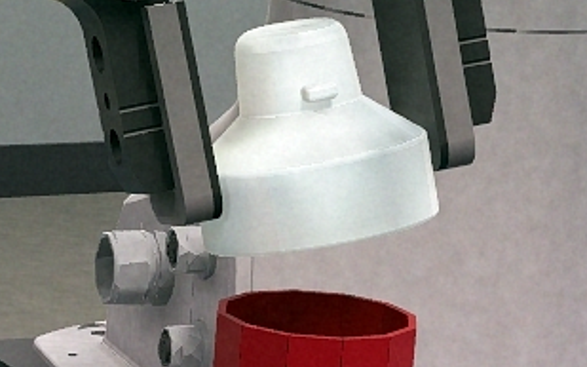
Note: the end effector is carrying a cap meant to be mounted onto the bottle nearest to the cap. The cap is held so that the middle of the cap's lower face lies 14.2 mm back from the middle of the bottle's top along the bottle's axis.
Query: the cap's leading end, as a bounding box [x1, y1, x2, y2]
[205, 205, 439, 257]
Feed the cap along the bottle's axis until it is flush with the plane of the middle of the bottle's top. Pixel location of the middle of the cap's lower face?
(315, 309)
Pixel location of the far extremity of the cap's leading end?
(324, 212)
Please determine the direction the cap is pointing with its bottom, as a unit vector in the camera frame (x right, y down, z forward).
[0.16, 0.97, 0.17]
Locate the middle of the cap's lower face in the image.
(322, 230)
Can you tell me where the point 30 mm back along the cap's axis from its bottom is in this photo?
(293, 61)
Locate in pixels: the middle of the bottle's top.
(316, 313)
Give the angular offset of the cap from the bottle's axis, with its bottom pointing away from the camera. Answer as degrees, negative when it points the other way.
-3
